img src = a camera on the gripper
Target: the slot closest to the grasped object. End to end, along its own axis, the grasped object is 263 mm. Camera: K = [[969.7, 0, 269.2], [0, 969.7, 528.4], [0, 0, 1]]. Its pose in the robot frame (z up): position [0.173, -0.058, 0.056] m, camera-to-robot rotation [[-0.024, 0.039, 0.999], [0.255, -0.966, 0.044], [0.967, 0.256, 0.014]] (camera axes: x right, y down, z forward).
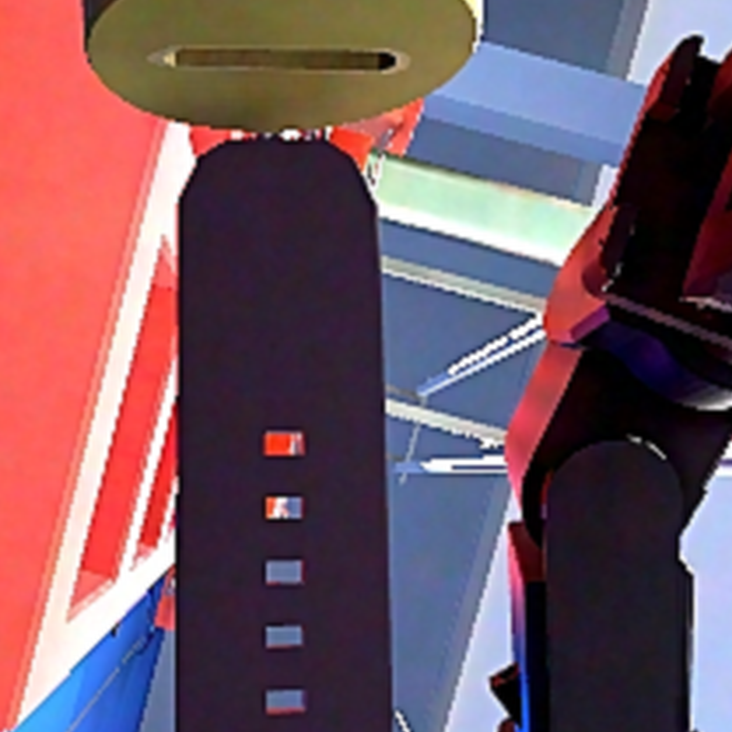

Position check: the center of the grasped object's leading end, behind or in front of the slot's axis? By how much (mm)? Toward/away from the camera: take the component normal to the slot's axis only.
Behind, 6 mm
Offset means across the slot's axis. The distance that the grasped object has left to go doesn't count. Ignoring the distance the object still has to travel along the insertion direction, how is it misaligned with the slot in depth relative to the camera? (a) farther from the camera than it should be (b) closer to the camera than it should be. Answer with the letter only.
a
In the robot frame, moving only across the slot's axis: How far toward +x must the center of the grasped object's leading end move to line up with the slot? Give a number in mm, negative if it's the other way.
-6
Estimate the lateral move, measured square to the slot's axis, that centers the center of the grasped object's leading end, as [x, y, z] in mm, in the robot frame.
[-5.6, -0.1, 0.7]
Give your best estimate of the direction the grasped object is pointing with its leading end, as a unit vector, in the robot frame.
[-0.03, 0.96, -0.29]
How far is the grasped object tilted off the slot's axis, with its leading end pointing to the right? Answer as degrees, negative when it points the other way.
0
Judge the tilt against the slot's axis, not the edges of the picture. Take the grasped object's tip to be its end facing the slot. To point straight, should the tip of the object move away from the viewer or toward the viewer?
toward
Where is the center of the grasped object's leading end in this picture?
[276, 141]
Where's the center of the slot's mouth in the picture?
[282, 58]
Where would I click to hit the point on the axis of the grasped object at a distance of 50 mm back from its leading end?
[293, 643]
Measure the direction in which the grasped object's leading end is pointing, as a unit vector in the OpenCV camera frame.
[-0.03, -1.00, 0.01]
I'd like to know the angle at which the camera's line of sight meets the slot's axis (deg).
65 deg
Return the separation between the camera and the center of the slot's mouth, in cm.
10.1 cm
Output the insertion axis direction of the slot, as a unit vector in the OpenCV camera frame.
[-0.04, -1.00, -0.02]
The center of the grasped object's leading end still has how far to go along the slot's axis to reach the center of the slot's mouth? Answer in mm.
6 mm
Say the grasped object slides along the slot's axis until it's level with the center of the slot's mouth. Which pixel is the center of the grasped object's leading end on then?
[274, 85]
